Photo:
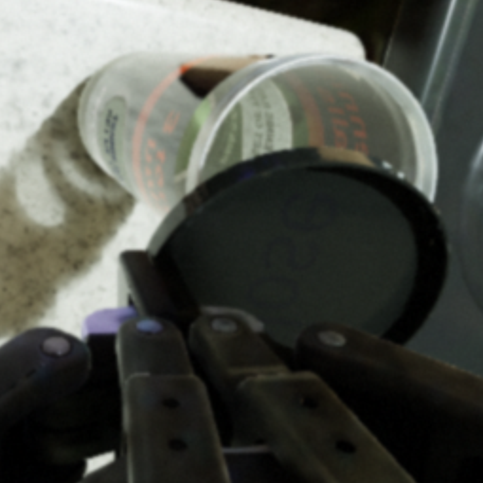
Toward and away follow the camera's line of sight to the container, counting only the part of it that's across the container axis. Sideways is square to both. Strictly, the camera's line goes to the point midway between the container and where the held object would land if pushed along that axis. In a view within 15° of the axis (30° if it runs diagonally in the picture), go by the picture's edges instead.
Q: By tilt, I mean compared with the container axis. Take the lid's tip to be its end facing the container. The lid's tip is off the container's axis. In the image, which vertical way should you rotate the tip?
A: Down

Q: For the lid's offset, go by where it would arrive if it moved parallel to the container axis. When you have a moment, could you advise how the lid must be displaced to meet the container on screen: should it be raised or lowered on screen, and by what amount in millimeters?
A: Raised, 25.9 mm

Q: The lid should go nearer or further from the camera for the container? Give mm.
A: Further, 9.2 mm.

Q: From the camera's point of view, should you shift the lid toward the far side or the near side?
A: The far side
